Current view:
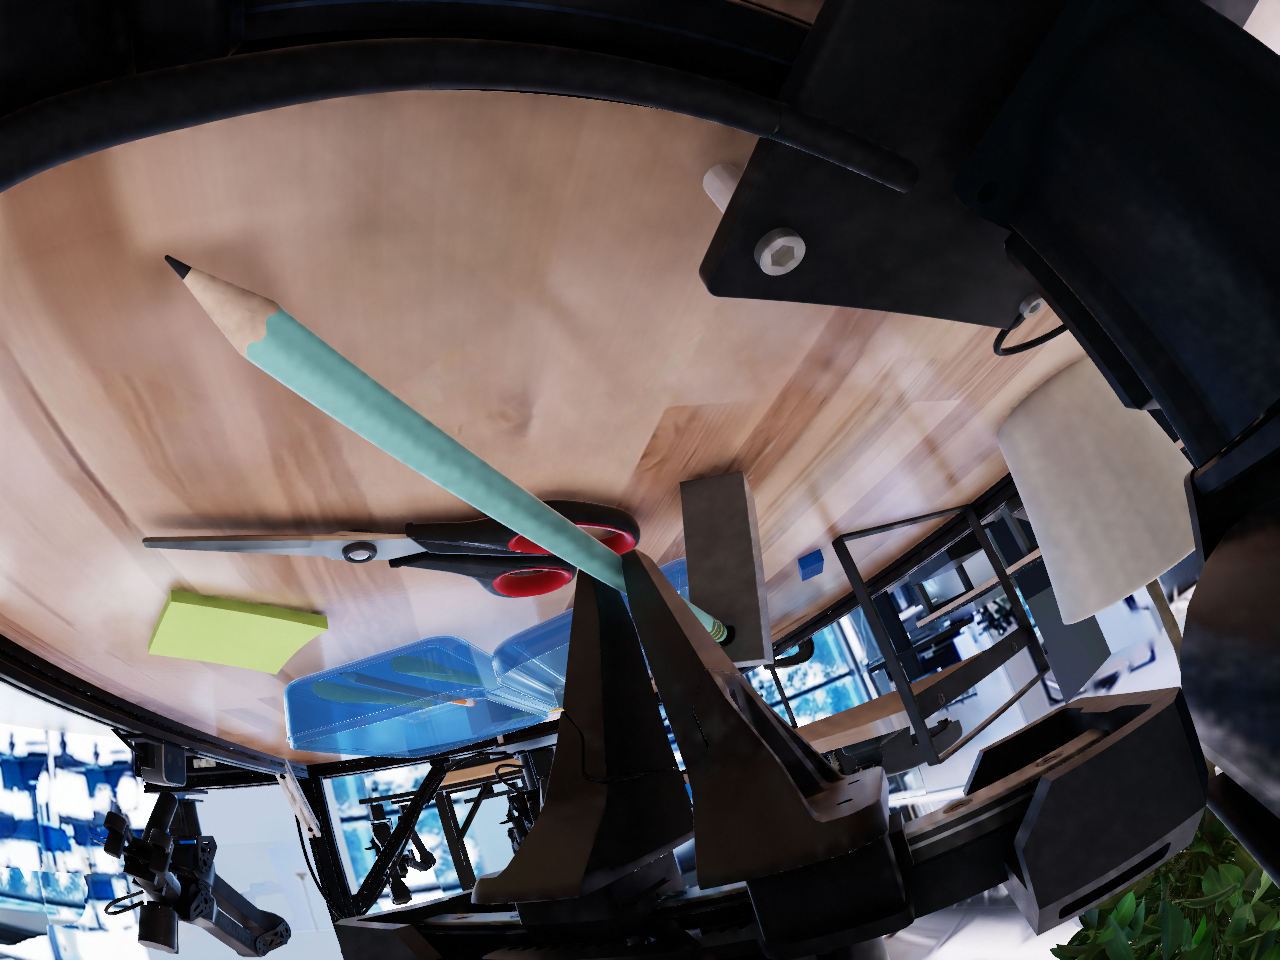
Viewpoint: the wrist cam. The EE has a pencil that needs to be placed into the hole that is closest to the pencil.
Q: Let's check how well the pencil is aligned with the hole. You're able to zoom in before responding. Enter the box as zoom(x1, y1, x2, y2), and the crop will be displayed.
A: zoom(670, 580, 770, 680)
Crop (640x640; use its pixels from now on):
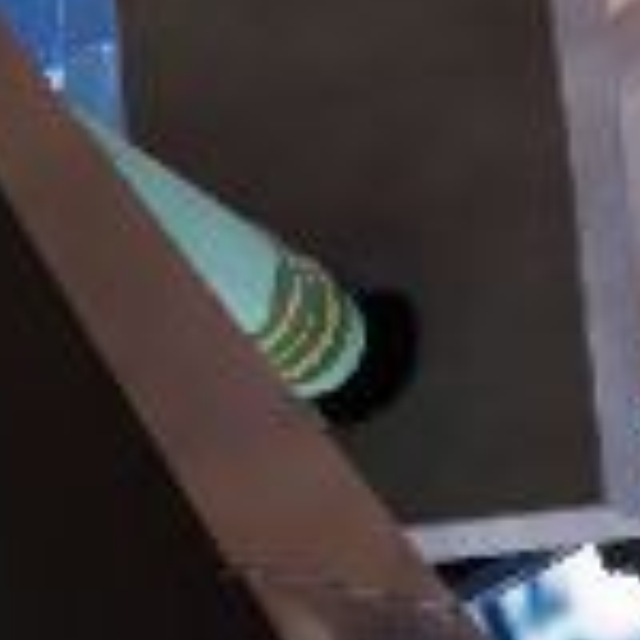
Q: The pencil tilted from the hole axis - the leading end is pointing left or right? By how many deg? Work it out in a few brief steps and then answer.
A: Leading end at [315, 341]
10 mm back along its center line: [263, 311]
If it were straight, that would be at [281, 324]
The difference has a component of 17.0 px left
At about 18.22 px/mm, that's 17.0 / 18.22 = 0.9 mm
Its tail end leans asin(0.9 / 10) = 5° that way, so its leading end points right
Answer: 5 deg right
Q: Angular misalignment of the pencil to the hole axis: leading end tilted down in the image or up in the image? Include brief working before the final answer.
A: Leading end at [315, 341]
10 mm back along its center line: [263, 311]
If it were straight, that would be at [281, 324]
The difference has a component of 13.8 px up in the image
At about 18.26 px/mm, that's 13.8 / 18.26 = 0.8 mm
Its tail end leans asin(0.8 / 10) = 5° that way, so its leading end points down in the image
Answer: Down
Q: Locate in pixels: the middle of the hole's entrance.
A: [332, 340]
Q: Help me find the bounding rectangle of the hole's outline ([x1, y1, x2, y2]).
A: [247, 255, 419, 426]
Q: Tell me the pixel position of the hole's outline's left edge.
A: [247, 345]
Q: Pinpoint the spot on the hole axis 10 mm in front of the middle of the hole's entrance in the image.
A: [299, 323]
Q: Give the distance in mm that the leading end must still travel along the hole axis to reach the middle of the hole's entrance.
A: Hard to tell from nearly end-on: roughly 0 to 11 mm. A look from the side would help.
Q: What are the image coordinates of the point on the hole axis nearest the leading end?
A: [327, 337]
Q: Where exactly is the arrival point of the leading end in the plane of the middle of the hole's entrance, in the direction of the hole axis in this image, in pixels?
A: [321, 344]
